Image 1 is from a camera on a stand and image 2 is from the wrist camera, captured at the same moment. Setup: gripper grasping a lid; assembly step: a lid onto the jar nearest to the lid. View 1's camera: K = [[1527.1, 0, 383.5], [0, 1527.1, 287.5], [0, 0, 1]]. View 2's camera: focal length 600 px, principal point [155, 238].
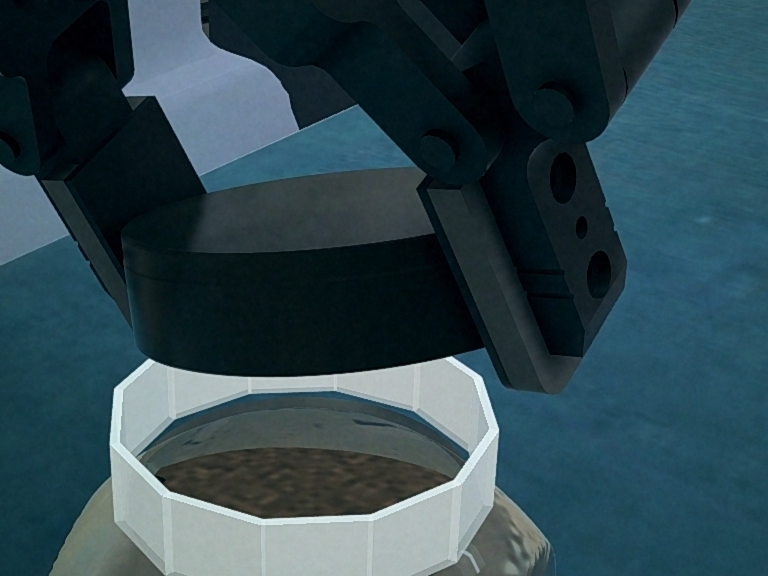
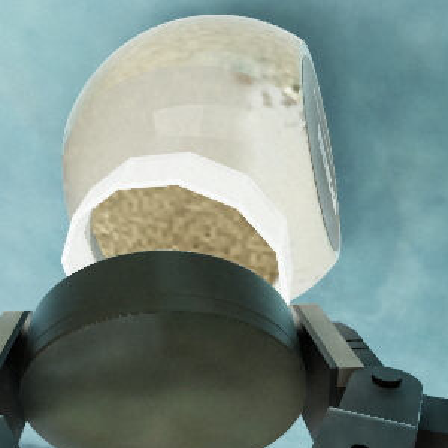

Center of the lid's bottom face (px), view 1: [349, 313]
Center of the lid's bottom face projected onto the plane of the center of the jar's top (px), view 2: [171, 314]
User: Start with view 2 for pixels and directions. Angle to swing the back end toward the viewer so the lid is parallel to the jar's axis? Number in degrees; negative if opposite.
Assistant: 4
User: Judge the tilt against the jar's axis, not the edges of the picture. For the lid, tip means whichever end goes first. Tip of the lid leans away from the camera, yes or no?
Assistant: No
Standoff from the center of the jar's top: 11 mm
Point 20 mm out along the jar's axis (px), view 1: [304, 291]
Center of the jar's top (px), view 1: [303, 408]
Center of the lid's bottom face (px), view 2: [161, 345]
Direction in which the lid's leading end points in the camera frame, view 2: [-0.01, -0.67, 0.74]
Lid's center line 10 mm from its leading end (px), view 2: [162, 379]
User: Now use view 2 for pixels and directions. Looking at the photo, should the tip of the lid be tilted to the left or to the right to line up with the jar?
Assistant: To the right.
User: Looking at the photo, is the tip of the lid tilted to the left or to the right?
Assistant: To the left.
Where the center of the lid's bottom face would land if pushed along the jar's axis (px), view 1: [348, 377]
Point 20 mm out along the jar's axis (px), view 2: [151, 335]
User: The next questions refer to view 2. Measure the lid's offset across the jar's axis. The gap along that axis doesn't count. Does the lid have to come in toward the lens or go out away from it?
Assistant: in
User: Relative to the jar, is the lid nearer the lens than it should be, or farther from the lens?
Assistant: Farther
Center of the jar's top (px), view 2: [171, 281]
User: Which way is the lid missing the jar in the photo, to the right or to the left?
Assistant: It's missing it to the right.
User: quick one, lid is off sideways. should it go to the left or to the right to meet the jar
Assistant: to the left
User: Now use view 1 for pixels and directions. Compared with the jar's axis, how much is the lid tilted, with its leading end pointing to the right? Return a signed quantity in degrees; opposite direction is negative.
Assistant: 7
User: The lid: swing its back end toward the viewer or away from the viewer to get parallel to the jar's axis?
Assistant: Toward
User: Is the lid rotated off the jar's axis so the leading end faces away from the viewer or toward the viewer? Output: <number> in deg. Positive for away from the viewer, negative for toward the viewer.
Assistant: -15
